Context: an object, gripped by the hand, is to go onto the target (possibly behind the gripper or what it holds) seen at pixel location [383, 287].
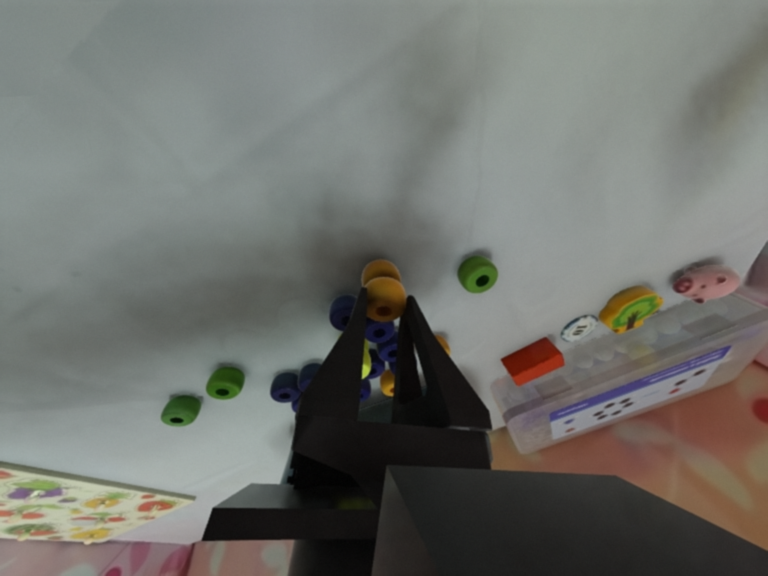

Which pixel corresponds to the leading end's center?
(384, 289)
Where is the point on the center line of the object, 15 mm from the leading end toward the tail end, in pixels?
(383, 307)
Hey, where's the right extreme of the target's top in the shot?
(400, 282)
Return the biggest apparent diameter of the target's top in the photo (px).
35 px
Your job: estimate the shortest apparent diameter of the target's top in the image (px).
28 px
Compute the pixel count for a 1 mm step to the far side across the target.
1.1
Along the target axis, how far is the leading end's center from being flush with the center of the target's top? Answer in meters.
0.008 m
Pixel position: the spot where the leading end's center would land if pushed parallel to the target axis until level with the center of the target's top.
(382, 282)
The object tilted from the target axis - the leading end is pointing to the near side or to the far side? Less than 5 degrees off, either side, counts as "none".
near side
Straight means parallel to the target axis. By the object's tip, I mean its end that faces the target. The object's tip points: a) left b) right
b
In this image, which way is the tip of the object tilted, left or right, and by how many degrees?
Right, 12 degrees
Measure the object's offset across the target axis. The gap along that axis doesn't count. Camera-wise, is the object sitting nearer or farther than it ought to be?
nearer
